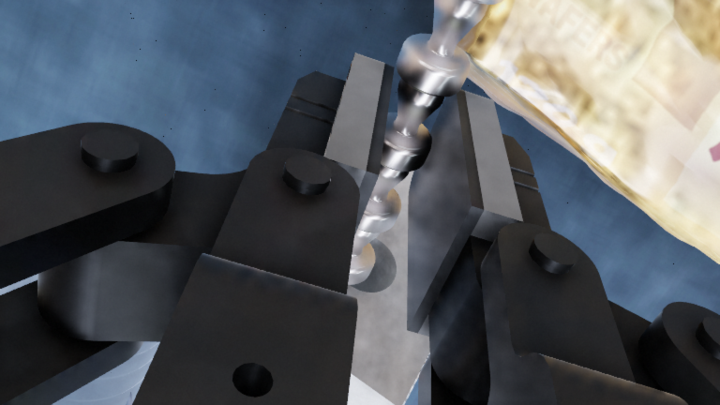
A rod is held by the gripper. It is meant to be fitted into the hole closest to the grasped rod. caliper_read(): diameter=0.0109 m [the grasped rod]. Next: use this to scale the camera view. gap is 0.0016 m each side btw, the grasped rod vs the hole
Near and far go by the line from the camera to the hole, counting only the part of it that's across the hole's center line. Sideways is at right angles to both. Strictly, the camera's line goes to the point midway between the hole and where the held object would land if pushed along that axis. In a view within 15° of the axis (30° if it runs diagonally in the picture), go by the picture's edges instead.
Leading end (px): (344, 264)
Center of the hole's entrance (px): (365, 262)
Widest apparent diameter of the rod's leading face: 53 px
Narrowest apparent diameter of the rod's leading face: 39 px
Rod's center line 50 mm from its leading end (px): (434, 62)
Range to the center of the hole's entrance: 13.7 cm
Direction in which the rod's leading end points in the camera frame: [-0.29, 0.69, 0.66]
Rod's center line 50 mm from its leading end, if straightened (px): (451, 98)
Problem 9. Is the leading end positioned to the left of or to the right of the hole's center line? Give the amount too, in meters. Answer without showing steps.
Left, 0.0035 m
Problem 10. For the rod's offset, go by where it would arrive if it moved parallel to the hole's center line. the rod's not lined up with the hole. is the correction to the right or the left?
to the right
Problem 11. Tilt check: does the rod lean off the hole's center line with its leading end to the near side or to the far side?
Near side
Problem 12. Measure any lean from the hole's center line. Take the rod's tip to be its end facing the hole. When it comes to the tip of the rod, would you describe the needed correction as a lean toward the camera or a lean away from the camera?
Away
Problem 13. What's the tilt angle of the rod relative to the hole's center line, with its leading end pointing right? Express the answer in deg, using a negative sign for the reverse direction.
6
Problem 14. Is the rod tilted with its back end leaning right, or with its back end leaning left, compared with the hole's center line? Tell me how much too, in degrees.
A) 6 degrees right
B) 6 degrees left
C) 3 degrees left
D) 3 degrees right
B
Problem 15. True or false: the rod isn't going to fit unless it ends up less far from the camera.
False
